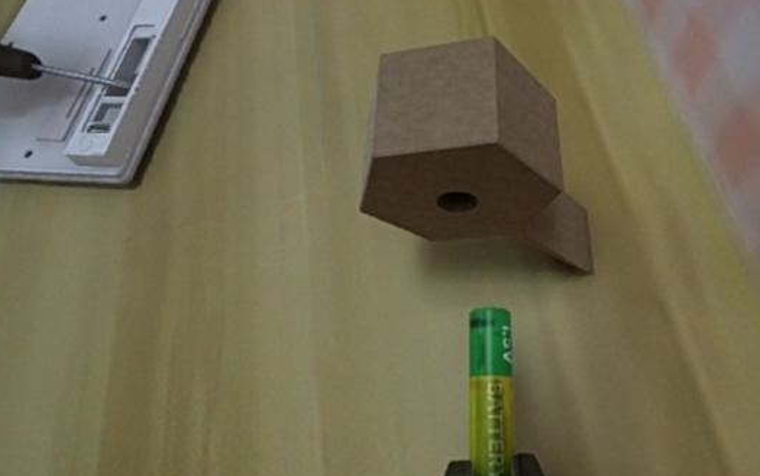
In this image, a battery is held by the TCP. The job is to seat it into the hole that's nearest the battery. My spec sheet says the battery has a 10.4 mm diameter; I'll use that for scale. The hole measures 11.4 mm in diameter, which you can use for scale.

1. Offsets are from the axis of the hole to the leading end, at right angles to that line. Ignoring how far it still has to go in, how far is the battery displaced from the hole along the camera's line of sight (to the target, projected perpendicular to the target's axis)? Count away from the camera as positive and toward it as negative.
+1.7 mm
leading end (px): (489, 311)
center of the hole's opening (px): (457, 202)
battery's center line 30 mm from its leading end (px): (492, 442)
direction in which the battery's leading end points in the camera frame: [0.00, -0.94, 0.34]
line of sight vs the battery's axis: 76°
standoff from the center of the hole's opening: 29.8 mm
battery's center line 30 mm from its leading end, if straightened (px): (492, 442)
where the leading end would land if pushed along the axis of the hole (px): (487, 204)
